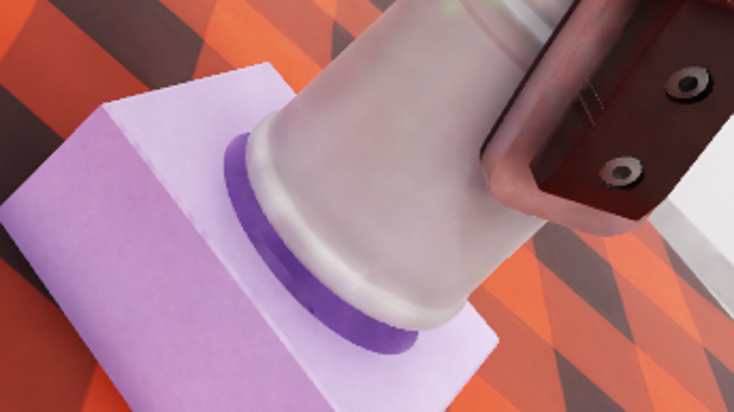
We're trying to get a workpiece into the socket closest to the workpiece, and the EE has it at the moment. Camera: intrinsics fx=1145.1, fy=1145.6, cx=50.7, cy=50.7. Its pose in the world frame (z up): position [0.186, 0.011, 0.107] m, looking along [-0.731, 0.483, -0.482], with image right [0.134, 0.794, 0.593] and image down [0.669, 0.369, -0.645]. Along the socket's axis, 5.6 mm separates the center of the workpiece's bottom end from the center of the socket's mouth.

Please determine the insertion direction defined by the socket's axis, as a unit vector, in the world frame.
[0.00, 0.00, -1.00]
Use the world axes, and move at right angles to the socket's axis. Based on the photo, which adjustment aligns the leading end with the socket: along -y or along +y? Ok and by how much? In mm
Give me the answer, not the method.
0 mm
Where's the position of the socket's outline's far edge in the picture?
[363, 204]
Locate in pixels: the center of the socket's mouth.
[323, 237]
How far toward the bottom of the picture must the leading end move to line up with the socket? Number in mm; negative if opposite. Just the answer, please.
-1
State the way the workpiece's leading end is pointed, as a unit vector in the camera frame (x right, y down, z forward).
[-0.51, 0.68, 0.52]
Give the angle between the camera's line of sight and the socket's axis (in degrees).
65
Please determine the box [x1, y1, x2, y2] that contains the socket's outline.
[224, 133, 419, 354]
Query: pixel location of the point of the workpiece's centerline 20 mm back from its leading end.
[432, 142]
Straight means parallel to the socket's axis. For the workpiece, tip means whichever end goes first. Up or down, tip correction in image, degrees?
Up 4°
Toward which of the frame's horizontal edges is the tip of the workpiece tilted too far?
Toward the bottom edge
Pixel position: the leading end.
[349, 220]
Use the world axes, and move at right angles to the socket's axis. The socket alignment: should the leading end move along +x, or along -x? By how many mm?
0 mm
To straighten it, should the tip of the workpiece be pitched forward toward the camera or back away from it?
The tip should be pitched forward toward the camera.
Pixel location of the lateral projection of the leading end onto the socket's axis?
[347, 217]
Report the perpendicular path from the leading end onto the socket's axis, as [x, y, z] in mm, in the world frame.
[-0.5, -0.3, 0.0]
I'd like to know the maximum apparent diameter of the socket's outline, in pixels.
274
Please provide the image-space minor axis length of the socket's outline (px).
112
